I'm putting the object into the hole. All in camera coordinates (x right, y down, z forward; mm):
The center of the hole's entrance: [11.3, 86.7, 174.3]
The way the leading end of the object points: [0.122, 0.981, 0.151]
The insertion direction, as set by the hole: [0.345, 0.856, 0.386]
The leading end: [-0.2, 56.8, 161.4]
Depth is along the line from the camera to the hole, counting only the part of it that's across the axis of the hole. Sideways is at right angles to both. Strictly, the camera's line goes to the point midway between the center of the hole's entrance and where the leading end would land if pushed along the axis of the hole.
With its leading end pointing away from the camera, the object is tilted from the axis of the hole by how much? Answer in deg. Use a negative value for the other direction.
-11
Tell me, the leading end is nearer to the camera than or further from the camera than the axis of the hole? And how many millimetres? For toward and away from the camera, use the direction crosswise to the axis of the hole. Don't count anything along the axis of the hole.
Further, 0.3 mm
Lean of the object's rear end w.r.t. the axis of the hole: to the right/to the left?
Right
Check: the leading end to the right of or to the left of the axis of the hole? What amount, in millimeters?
Right, 0.6 mm
